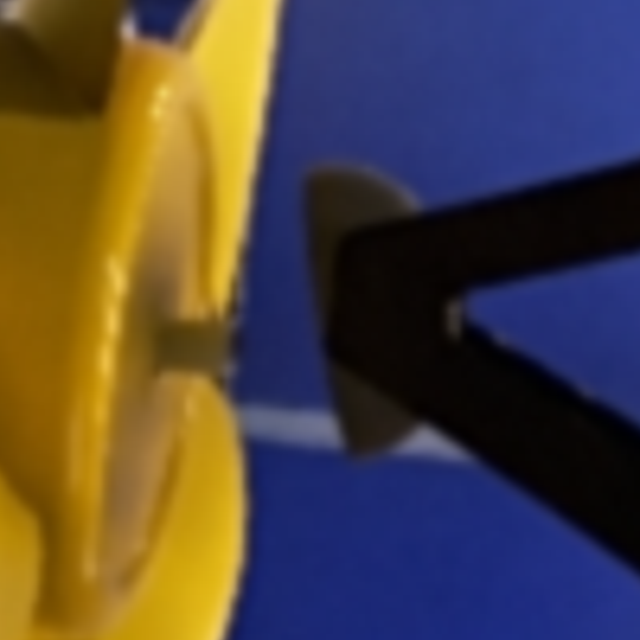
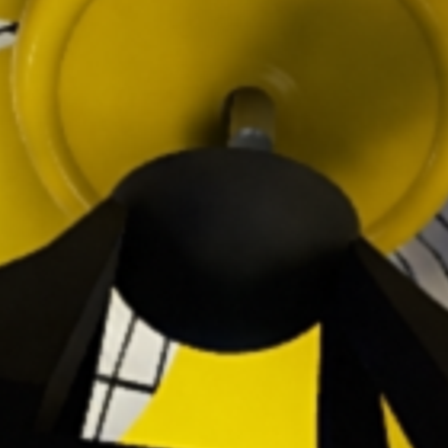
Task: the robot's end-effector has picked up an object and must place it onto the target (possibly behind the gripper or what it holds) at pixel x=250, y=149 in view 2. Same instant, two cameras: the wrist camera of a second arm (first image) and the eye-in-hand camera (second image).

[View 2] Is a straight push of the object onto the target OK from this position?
Not yet. Swing the object's rear end 17 degrees to the near side, pivoting on its leading end. Shift the object 2 mm right and 6 mm to the near side. Then push it straight on.
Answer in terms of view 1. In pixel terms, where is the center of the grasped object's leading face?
(334, 314)
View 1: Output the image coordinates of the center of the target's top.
(237, 352)
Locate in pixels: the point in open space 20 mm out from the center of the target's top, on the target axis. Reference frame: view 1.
(391, 369)
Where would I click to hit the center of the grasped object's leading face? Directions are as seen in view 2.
(232, 229)
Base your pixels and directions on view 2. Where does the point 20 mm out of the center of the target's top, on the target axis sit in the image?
(243, 234)
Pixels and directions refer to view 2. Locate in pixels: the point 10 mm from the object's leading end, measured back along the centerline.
(225, 291)
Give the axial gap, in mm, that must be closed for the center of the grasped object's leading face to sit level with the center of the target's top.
12 mm
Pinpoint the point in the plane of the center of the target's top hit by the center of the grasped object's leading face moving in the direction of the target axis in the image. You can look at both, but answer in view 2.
(237, 180)
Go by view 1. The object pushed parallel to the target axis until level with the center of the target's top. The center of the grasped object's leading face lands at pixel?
(244, 304)
